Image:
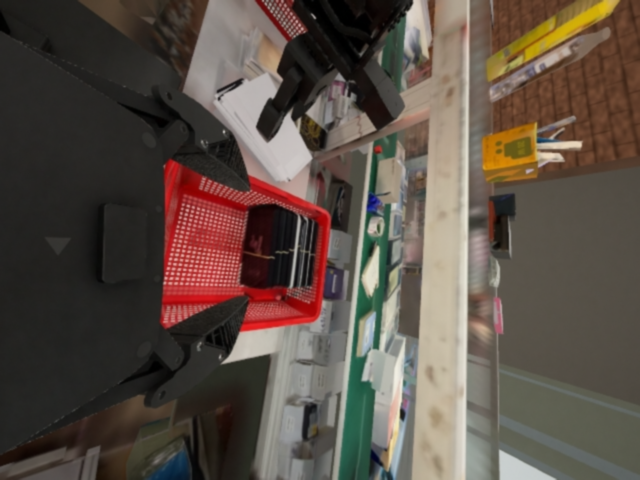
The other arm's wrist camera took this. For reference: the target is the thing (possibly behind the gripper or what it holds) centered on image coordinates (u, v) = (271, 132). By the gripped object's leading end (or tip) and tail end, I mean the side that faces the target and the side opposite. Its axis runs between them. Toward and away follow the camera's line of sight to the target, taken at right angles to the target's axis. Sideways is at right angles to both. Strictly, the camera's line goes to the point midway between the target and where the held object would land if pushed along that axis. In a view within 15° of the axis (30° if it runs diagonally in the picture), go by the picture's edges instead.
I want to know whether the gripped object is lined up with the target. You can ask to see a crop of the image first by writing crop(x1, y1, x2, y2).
crop(170, 50, 360, 240)
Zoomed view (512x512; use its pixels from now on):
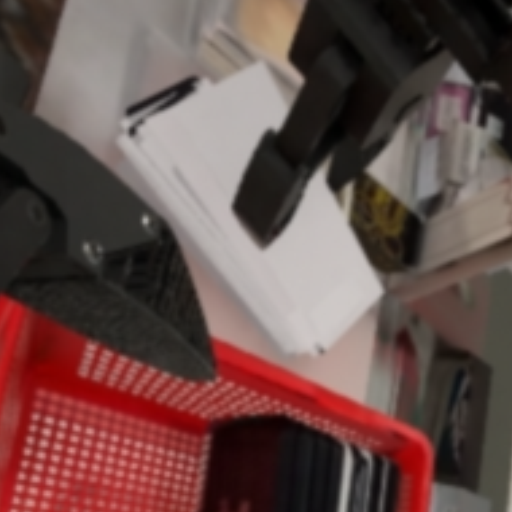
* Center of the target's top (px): [272, 221]
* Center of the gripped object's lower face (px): [295, 216]
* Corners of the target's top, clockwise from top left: [144, 117], [233, 77], [365, 296], [307, 352]
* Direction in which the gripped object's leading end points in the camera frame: [-0.72, -0.07, 0.69]
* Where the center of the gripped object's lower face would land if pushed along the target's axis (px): [280, 226]
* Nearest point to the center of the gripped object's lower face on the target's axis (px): [287, 211]
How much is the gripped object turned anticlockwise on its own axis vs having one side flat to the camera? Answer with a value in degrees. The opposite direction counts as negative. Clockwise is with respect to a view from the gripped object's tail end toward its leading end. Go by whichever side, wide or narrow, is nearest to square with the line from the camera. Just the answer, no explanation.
+6.4
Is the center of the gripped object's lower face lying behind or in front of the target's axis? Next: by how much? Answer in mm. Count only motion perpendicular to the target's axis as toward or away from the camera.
Hard to tell from this view: probably between 1 mm in front and 12 mm behind. I'd look again from closer, or from another side.
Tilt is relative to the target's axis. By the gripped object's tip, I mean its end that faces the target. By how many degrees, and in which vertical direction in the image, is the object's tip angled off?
4.4° up
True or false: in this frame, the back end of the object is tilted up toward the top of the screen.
False
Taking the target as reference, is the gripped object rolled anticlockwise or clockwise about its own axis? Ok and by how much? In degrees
Anticlockwise, 1.2°
